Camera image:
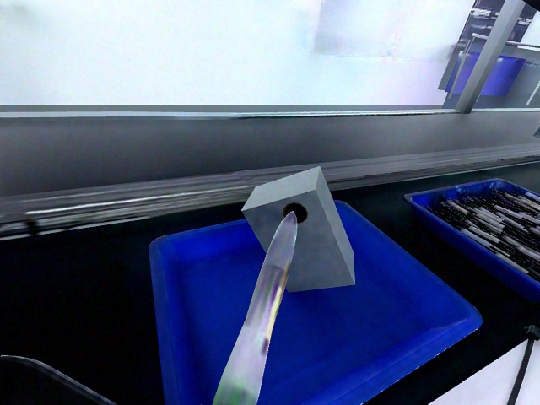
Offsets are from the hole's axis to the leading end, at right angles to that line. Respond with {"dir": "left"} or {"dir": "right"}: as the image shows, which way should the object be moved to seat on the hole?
{"dir": "right"}

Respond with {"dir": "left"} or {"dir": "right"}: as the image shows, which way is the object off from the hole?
{"dir": "left"}

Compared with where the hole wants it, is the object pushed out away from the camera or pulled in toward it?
Pulled in
